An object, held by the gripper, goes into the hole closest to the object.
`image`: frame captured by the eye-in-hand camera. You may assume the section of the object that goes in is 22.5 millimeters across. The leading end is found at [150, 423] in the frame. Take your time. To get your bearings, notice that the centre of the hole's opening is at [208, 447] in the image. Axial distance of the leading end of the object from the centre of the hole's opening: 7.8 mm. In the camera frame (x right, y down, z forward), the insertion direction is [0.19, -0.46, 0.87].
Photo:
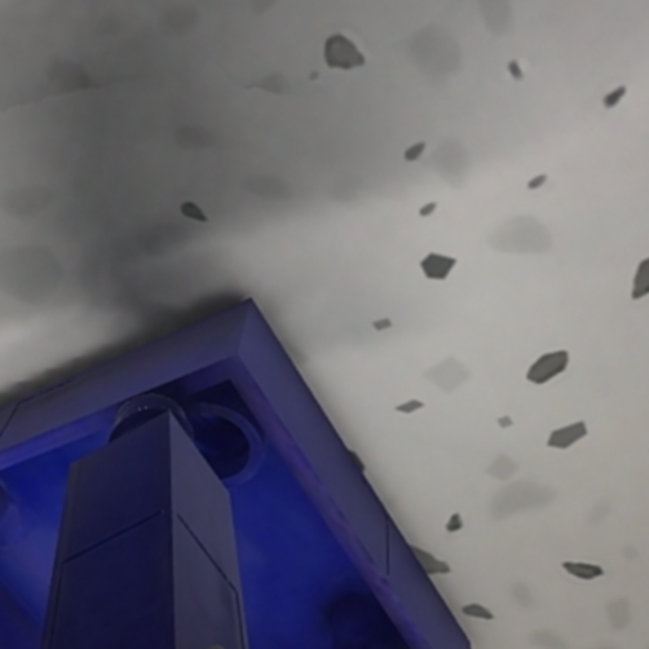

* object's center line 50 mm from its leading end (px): [149, 543]
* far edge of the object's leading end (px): [143, 453]
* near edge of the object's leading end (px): [158, 393]
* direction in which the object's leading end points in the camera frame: [-0.03, -0.38, 0.93]
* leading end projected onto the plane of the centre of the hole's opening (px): [156, 407]
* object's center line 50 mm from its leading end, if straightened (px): [102, 557]

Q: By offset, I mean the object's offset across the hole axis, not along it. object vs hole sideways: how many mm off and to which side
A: 18.0 mm, left

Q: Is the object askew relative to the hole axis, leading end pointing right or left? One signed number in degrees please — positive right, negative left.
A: -11

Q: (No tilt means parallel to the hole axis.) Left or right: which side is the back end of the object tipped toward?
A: Right

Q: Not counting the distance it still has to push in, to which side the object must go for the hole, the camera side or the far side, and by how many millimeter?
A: To the far side, 8.6 mm.

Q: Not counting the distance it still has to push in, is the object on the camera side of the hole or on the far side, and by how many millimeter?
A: On the camera side, 8.6 mm.

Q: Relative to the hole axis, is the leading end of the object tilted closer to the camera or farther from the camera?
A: farther

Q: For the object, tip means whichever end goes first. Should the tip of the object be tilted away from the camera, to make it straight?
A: No
